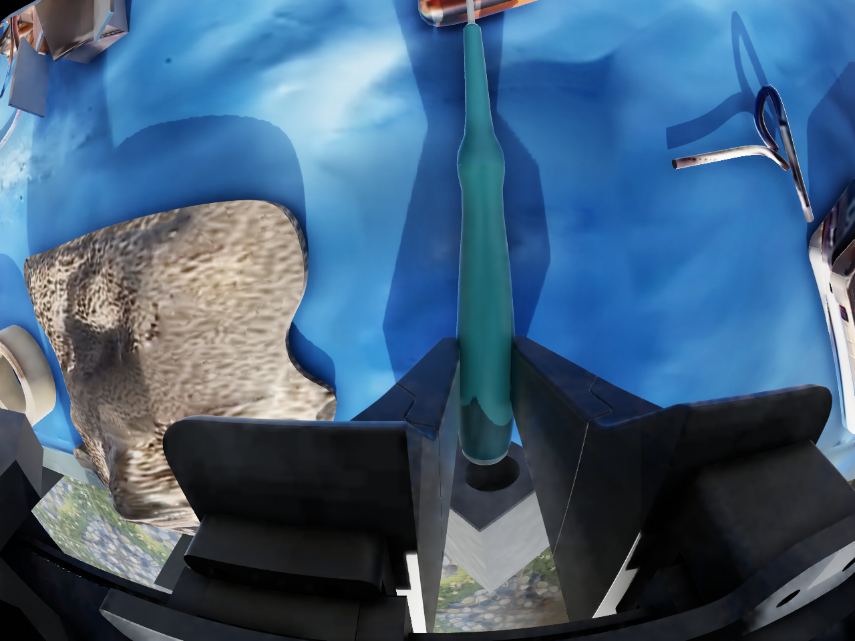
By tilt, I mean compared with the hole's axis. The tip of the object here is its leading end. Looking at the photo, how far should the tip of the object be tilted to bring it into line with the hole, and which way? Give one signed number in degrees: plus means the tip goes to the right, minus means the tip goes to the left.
7°

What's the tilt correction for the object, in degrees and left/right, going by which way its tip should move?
7° right

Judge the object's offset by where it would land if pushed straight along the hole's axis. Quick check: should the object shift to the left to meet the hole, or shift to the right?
It should shift to the right.

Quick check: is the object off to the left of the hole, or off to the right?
It's off to the left.

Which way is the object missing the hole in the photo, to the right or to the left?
It's missing it to the left.
